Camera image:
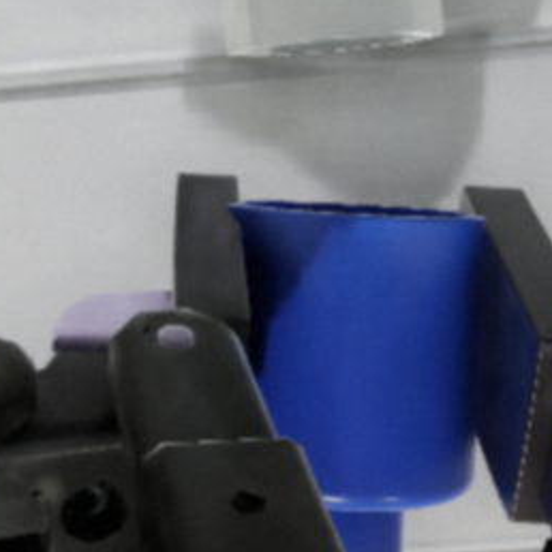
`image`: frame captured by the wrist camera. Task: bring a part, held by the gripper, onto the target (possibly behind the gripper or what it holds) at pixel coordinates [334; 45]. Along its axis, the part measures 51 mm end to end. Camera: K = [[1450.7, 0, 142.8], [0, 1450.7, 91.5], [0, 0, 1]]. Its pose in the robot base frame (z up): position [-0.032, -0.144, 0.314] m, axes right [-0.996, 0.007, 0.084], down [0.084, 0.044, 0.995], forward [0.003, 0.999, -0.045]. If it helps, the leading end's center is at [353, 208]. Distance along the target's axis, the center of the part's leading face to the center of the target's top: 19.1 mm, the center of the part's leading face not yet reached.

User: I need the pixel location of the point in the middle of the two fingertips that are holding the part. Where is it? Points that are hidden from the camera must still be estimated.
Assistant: [338, 257]
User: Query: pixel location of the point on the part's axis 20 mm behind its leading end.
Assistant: [346, 383]
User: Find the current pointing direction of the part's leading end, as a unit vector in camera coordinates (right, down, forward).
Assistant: [0.05, -1.00, 0.03]
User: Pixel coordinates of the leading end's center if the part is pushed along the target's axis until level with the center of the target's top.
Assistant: [338, 44]
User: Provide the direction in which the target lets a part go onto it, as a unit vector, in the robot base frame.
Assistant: [0.00, 0.00, -1.00]
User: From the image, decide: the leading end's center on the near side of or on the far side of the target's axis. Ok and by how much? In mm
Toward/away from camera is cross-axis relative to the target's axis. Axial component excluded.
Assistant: Can't tell exactly from this view: probably between 14 mm to the near side and 2 mm to the far side. I'd look again from closer, or from another side.
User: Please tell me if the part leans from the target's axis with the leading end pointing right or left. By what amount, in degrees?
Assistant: 7.5° right
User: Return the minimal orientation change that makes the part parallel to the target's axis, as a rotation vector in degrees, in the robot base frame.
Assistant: [1, -7, 0]
